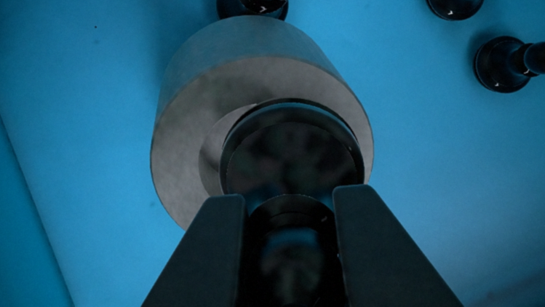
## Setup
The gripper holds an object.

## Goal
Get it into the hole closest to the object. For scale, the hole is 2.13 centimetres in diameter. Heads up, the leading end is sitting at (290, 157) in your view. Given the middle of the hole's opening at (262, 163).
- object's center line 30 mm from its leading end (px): (295, 297)
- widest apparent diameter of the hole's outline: 129 px
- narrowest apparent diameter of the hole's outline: 114 px
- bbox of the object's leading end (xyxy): [222, 93, 359, 216]
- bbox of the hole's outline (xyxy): [198, 103, 327, 218]
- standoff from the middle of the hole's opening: 11 mm
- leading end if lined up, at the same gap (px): (270, 196)
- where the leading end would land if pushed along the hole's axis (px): (279, 127)
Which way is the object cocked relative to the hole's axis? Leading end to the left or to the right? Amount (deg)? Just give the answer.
right, 7°
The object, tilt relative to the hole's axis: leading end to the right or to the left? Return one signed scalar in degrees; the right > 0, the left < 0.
7
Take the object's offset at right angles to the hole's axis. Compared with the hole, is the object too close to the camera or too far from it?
Too close
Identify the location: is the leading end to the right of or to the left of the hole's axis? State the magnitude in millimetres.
right, 4 mm
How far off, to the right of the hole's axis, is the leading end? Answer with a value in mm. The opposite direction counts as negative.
4
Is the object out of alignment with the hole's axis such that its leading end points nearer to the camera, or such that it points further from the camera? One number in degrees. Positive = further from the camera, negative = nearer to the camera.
3
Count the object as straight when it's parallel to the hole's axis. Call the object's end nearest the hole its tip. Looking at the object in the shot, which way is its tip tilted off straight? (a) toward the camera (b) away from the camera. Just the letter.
b
